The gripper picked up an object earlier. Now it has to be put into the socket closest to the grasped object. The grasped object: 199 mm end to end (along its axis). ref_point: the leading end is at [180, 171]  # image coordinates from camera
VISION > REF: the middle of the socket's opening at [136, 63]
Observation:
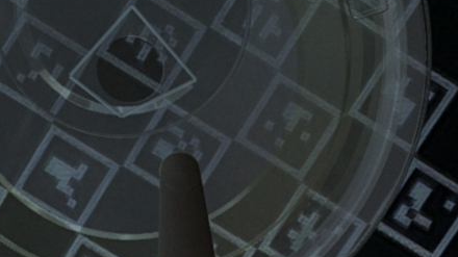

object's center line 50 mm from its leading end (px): [184, 225]
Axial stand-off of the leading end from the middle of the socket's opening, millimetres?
Hard to tell when looking along the axis: roughly 21 to 48 mm. A look from the side would settle it.
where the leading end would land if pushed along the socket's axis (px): [175, 130]
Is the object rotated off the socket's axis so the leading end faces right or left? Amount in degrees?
right, 1°
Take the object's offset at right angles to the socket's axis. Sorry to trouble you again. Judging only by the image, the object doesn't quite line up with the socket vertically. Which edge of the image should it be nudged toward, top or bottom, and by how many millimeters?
Top, 11.3 mm
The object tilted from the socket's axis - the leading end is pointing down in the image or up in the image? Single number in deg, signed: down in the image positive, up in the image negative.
4
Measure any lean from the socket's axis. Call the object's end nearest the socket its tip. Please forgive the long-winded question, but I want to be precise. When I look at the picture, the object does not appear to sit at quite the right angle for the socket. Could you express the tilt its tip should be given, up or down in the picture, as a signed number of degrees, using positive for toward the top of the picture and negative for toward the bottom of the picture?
+4°
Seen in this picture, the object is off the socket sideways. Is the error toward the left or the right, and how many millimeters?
Toward the right, 6.6 mm
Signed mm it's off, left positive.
-6.6 mm
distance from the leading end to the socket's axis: 13.1 mm
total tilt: 4°
